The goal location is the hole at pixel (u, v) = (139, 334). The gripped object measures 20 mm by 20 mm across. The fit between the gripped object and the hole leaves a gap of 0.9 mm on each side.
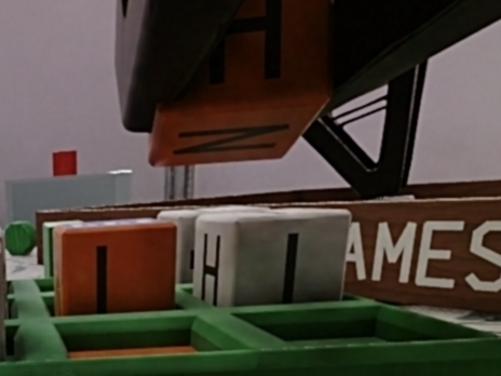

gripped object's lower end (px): [227, 140]
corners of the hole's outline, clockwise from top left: [54, 323], [195, 315], [251, 349], [69, 358]
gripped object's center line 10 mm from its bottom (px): [229, 67]
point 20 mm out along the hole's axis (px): [142, 195]
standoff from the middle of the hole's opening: 26.4 mm
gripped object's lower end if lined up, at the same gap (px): [143, 146]
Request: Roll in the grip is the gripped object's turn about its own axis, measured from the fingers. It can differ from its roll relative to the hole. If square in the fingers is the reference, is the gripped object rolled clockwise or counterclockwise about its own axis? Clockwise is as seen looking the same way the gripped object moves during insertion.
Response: clockwise
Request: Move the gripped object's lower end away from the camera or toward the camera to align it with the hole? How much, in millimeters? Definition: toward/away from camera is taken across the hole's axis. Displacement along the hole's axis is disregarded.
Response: toward, 4.2 mm
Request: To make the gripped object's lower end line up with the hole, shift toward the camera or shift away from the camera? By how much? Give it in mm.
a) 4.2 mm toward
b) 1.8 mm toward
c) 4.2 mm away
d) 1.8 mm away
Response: a
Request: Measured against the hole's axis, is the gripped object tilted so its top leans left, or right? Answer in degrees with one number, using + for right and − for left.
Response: -1
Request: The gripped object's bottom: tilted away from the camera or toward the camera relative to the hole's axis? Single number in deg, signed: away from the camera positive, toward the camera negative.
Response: -17
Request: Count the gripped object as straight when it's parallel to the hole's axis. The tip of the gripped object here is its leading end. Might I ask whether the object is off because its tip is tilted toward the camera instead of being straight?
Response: Yes
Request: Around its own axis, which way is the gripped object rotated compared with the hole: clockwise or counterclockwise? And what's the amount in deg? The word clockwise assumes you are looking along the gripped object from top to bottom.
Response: clockwise, 10 deg
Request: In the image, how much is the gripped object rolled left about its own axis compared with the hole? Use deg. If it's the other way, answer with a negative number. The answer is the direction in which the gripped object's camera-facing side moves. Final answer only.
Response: 10
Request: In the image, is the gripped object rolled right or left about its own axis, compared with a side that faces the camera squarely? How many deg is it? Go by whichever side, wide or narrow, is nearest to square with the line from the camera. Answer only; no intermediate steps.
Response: right, 10 deg
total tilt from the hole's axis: 17 deg
